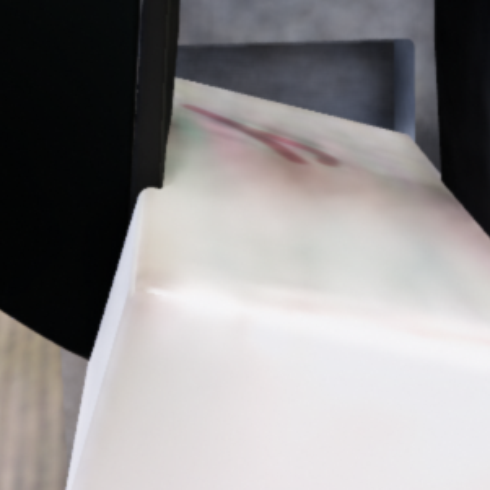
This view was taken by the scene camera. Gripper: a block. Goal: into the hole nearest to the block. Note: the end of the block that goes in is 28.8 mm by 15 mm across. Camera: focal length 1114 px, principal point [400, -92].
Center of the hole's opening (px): [268, 128]
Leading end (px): [267, 170]
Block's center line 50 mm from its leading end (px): [325, 389]
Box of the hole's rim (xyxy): [113, 38, 415, 222]
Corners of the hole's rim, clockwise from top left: [113, 46], [414, 38], [415, 206], [114, 222]
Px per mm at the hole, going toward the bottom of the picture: 9.1
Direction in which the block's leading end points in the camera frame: [-0.19, -0.05, 0.98]

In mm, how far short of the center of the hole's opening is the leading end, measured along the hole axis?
Unclear from nearly end-on: probably 0 to 9 mm. A look from the side would help.
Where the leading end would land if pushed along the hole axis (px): [265, 165]

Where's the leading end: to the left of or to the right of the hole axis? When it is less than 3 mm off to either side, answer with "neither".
neither

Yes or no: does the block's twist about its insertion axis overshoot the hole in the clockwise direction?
Yes

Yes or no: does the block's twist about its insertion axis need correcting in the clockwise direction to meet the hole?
No

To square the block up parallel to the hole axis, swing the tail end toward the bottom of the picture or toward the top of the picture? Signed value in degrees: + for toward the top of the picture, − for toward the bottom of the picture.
2

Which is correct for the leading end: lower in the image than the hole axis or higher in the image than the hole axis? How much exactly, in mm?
Lower, 4.0 mm

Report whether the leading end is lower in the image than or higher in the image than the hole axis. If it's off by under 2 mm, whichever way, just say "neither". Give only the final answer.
Lower

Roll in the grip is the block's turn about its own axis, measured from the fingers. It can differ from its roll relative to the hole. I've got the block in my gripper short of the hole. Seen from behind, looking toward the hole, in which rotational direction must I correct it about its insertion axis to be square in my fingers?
Counter-clockwise

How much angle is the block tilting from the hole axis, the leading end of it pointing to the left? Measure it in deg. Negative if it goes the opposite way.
1
